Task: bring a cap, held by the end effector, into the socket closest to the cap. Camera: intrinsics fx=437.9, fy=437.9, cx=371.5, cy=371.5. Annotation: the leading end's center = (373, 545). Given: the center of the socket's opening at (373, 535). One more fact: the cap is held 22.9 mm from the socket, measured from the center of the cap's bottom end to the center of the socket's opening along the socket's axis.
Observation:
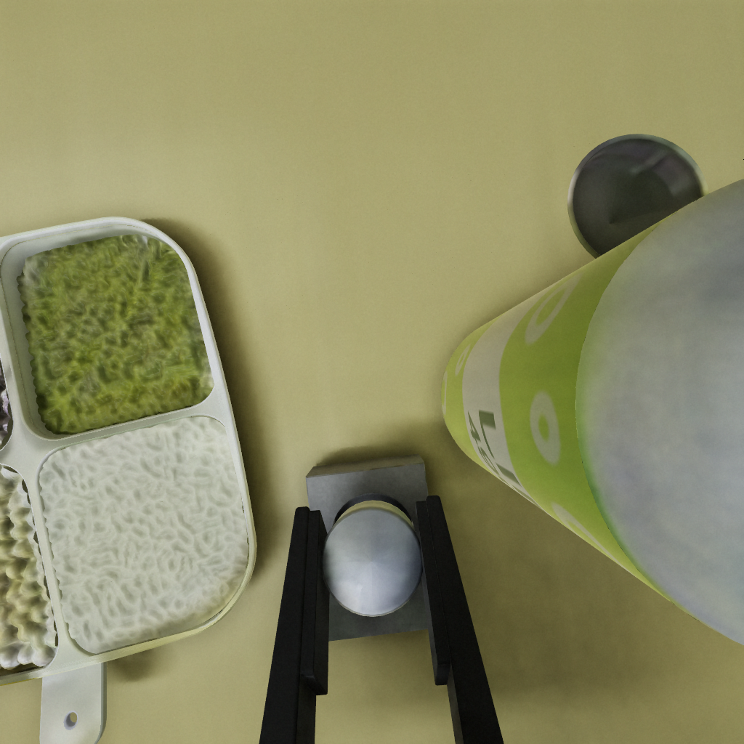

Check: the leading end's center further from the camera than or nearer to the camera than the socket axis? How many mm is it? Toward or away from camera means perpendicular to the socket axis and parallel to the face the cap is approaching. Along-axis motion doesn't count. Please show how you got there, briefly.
Leading end at (373, 545), socket at (373, 535)
Gap along the axis ≈ 22.9 mm
Pushed straight in, it lands at (373, 524)
Its miss has a component of 10.8 px nearer to the camera
Scale that way ≈ 2.67 px/mm
Offset = 10.8 / 2.67 = 4.0 mm
Answer: 4.0 mm nearer
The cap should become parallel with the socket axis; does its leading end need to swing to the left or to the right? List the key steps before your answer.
Leading end at (373, 545)
20 mm back along its center line: (371, 559)
If it were straight, that would be at (373, 571)
The difference has a component of 1.9 px to the left
At about 3.54 px/mm, that's 1.9 / 3.54 = 0.5 mm
Its tail end leans asin(0.5 / 20) = 1° that way, so its leading end points to the right
Answer: Left
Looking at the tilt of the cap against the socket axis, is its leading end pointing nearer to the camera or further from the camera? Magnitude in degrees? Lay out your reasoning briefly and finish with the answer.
Leading end at (373, 545)
20 mm back along its center line: (371, 559)
If it were straight, that would be at (373, 571)
The difference has a component of 10.9 px nearer to the camera
At about 3.6 px/mm, that's 10.9 / 3.6 = 3.0 mm
Its tail end leans asin(3.0 / 20) = 9° that way, so its leading end points further from the camera
Answer: 9 deg further
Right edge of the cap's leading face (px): (418, 546)
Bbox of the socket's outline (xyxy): [331, 493, 414, 577]
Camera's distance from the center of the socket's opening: 17.7 cm
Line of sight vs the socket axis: 18 deg
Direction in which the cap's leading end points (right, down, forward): [0.03, 0.19, 0.98]
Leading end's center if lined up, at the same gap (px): (372, 558)
